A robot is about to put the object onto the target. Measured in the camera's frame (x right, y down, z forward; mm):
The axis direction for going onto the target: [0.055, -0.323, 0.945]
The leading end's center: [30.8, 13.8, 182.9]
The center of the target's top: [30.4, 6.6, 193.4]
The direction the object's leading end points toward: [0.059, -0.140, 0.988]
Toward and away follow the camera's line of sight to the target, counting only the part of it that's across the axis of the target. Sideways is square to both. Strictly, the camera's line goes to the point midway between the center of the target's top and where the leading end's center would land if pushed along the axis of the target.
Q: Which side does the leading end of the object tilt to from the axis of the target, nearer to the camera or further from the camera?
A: further
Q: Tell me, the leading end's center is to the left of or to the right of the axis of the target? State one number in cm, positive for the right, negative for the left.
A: +0.01
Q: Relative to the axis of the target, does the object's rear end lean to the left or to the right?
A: right
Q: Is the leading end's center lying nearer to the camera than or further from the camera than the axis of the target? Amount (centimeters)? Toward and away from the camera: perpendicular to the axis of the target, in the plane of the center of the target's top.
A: further, 0.37 cm
